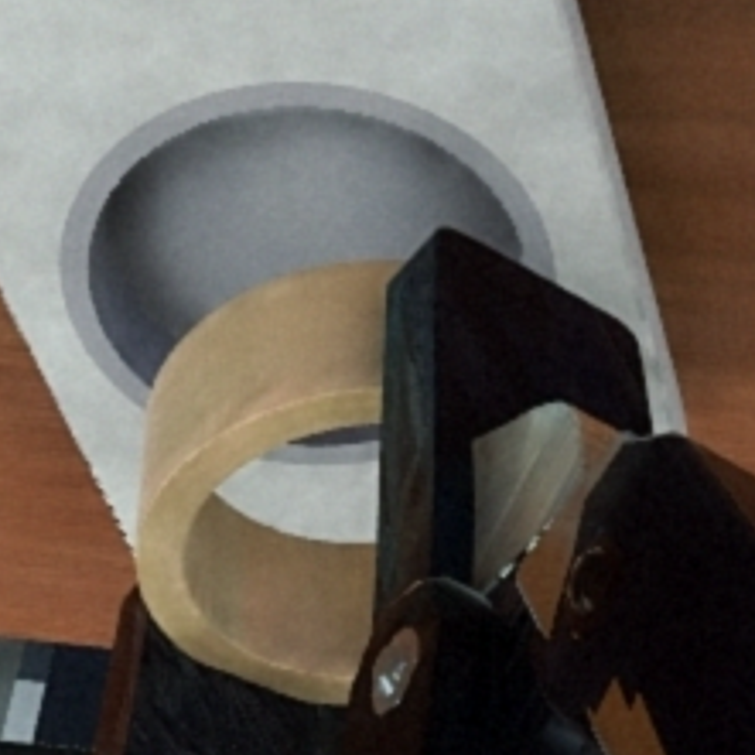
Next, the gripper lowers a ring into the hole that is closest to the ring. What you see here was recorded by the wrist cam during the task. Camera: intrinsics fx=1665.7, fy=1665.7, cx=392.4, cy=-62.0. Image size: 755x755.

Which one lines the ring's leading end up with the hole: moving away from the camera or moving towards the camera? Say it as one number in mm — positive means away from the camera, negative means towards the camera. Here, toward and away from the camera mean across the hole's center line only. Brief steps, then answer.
Leading end at [367, 420], hole at [307, 287]
Gap along the axis ≈ 18.6 mm
Pushed straight in, it lands at [376, 285]
Its miss has a component of 8.3 px towards the camera
Scale that way ≈ 7.57 px/mm
Offset = 8.3 / 7.57 = 1.1 mm
Answer: 1.1
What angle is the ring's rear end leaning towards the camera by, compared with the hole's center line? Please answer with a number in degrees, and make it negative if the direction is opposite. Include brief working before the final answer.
Leading end at [367, 420]
10 mm back along its center line: [374, 509]
If it were straight, that would be at [362, 506]
The difference has a component of 2.7 px away from the camera
At about 8.14 px/mm, that's 2.7 / 8.14 = 0.3 mm
Its rear end leans asin(0.3 / 10) = 2° that way, so its leading end points towards the camera
Answer: -2
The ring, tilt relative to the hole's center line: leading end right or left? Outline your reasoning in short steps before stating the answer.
Leading end at [367, 420]
10 mm back along its center line: [374, 509]
If it were straight, that would be at [362, 506]
The difference has a component of 12.3 px right
At about 11.54 px/mm, that's 12.3 / 11.54 = 1.1 mm
Its rear end leans asin(1.1 / 10) = 6° that way, so its leading end points left
Answer: left
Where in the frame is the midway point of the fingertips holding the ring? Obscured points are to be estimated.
[372, 451]
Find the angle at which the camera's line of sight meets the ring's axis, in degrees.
48°
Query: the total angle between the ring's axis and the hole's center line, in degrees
6°
